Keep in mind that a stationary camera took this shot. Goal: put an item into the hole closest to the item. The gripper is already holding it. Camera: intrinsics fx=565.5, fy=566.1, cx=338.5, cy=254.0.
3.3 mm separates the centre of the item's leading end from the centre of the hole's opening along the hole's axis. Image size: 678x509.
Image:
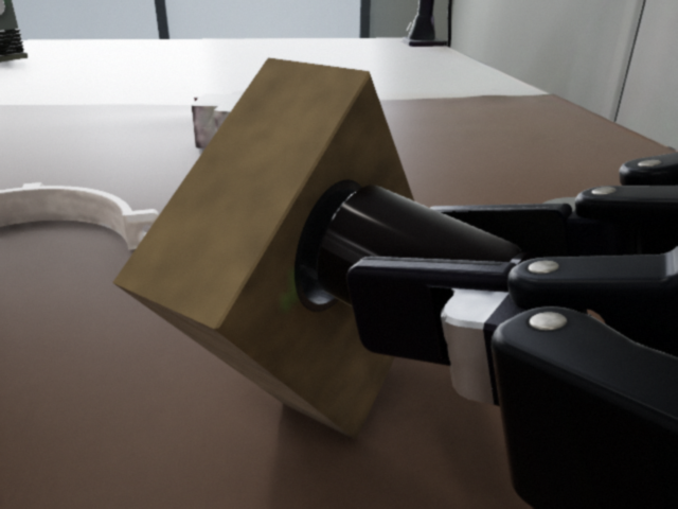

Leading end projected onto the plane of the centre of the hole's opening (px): x=340, y=235
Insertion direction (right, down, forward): [-0.84, -0.27, 0.48]
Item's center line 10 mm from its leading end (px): x=383, y=254
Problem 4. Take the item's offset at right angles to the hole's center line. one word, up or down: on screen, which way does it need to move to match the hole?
down
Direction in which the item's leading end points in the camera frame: [-0.79, -0.40, 0.46]
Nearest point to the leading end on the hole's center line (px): x=346, y=250
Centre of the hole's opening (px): x=335, y=247
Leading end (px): x=351, y=239
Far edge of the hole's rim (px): x=361, y=254
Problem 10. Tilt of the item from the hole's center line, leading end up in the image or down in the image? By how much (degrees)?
Up, 8°
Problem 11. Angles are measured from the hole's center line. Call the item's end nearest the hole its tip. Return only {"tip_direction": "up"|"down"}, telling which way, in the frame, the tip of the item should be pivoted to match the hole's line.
{"tip_direction": "down"}
